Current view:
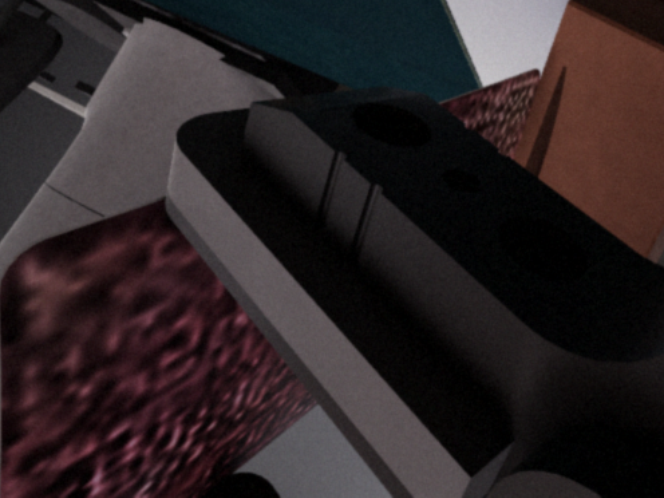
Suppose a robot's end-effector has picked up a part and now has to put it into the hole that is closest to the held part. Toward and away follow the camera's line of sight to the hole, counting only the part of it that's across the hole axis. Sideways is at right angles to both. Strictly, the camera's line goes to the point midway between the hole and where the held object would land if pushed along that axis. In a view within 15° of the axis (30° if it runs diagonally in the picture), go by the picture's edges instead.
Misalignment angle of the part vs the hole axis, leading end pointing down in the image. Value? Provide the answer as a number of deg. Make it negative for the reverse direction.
1
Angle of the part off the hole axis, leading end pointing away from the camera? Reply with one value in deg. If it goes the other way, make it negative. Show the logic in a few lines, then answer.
If it were straight, the part would be seen about 41° from end-on
It's seen about 35° from end-on
Its tail end leans 41 - 35 = 6° towards the camera, so its leading end points away from the camera
Final answer: 6
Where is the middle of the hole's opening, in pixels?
[525, 188]
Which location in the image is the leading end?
[494, 194]
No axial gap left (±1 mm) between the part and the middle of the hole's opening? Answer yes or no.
no
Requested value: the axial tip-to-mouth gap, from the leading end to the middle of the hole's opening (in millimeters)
9.9
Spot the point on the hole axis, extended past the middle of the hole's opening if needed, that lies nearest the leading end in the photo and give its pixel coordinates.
[500, 207]
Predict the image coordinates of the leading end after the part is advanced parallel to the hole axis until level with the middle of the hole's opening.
[519, 176]
